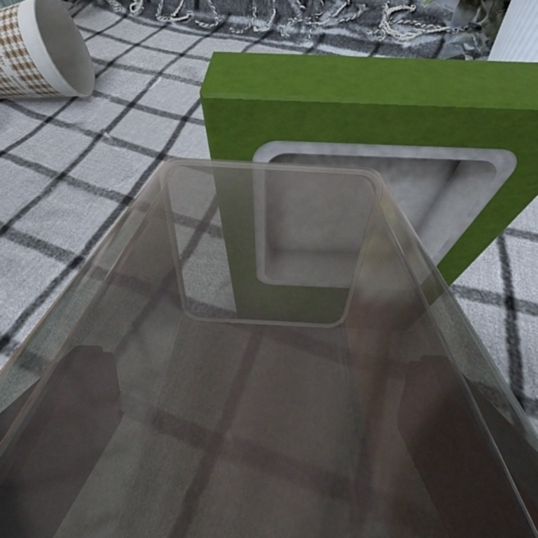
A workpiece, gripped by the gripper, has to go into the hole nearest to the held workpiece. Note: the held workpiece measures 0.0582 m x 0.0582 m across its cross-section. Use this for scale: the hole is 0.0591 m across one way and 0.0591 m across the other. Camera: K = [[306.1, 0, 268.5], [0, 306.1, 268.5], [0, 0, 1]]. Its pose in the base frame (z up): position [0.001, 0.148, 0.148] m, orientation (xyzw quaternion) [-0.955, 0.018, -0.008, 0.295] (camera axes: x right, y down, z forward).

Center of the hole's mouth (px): [355, 235]
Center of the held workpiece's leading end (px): [267, 257]
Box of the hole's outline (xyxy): [264, 152, 507, 286]
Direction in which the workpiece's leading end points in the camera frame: [0.03, -0.60, 0.80]
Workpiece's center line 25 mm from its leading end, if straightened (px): [262, 335]
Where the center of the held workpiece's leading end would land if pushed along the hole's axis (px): [269, 231]
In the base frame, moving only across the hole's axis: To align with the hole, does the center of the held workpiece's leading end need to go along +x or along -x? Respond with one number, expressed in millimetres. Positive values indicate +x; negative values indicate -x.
27.9
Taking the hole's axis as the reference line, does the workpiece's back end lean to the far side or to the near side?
Near side
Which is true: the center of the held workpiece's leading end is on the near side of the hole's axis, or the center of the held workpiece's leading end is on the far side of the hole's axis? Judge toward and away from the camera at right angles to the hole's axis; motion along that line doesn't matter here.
Near side
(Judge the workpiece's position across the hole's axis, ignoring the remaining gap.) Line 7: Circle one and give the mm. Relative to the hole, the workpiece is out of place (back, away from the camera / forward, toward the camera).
Forward, toward the camera, 4.6 mm
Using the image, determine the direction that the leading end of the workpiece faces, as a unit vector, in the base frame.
[0.07, 0.95, -0.32]
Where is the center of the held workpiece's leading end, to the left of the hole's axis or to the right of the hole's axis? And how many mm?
27.6 mm left
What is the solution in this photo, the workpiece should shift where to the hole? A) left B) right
B
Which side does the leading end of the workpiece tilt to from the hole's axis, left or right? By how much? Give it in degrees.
3.5° left
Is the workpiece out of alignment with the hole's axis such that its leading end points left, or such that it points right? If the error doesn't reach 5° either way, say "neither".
neither
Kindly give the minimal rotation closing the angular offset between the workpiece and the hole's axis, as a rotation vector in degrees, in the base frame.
[18, -2, -1]
